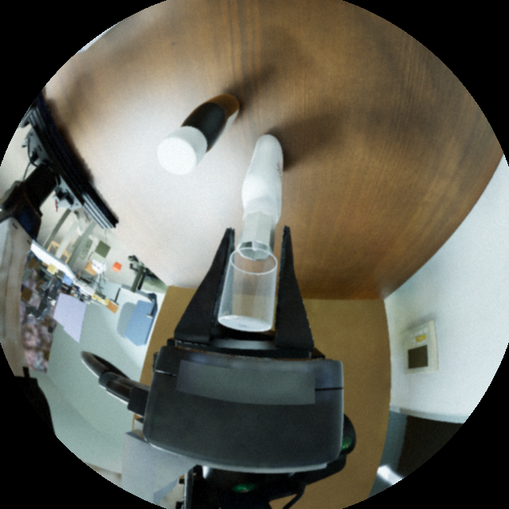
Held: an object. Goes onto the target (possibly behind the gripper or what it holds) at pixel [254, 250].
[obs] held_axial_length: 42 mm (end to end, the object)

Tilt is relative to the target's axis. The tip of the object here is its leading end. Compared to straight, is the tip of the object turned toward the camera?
No
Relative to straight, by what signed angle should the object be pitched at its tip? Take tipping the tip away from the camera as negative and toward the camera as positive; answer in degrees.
+2.5°
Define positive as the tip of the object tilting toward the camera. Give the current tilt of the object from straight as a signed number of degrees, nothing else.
-2.5
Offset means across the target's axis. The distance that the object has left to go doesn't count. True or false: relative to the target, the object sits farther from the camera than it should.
False
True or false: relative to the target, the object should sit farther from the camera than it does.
True
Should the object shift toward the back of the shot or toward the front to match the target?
Toward the back
